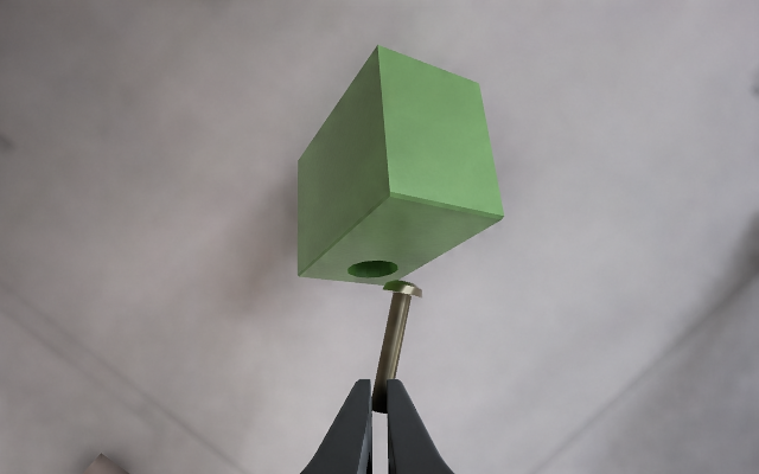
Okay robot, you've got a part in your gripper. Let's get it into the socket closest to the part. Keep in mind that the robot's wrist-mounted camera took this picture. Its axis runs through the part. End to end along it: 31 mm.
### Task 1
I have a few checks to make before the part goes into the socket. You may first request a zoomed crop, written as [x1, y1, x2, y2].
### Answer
[300, 190, 580, 470]
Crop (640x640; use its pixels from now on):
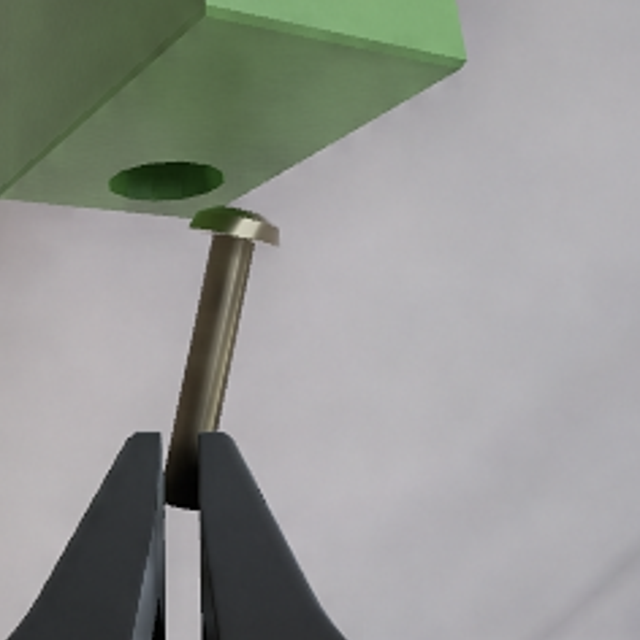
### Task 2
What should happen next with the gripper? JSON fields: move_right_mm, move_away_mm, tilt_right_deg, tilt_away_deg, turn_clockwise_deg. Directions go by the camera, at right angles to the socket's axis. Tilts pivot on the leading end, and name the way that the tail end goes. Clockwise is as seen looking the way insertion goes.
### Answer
{"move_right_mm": -7.8, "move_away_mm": 2.6, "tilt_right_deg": 16, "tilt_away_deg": -13, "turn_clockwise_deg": 0}
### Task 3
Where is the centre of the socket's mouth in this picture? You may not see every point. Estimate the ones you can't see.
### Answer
(166, 182)
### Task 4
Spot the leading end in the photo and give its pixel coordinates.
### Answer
(239, 211)
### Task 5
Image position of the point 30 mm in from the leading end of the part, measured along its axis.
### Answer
(182, 494)
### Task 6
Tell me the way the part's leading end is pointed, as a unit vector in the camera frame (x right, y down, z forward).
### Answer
[0.21, -0.96, 0.17]
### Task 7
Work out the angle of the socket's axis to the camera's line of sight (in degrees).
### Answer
71 deg
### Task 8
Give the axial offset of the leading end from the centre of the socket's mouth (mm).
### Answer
4.8 mm
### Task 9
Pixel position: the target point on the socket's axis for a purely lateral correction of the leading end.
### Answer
(169, 223)
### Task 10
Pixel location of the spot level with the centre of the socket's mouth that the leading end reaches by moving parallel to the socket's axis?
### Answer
(235, 169)
